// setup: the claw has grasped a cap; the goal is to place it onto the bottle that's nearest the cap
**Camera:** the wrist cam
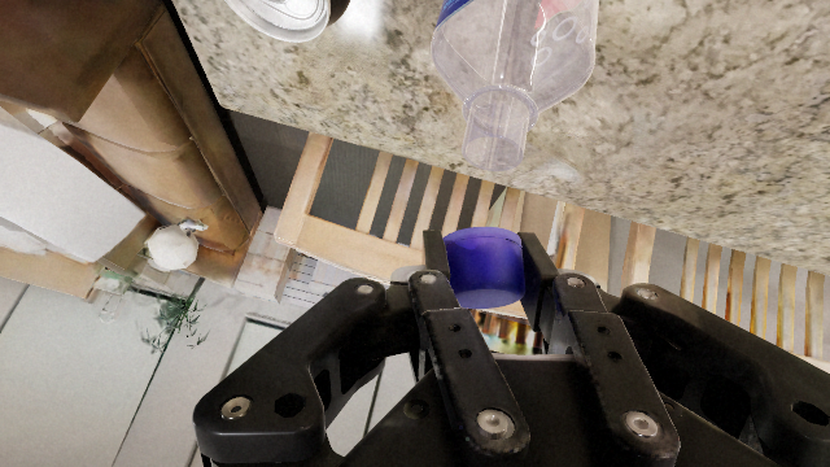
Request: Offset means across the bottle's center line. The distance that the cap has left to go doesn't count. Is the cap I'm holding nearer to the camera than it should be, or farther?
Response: It's farther than it should be.

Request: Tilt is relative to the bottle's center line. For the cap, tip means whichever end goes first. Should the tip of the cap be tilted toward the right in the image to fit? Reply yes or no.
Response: yes

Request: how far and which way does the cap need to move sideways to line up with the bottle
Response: 1.7 mm left

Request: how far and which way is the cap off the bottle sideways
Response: 1.7 mm right

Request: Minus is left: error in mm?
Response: 1.7 mm
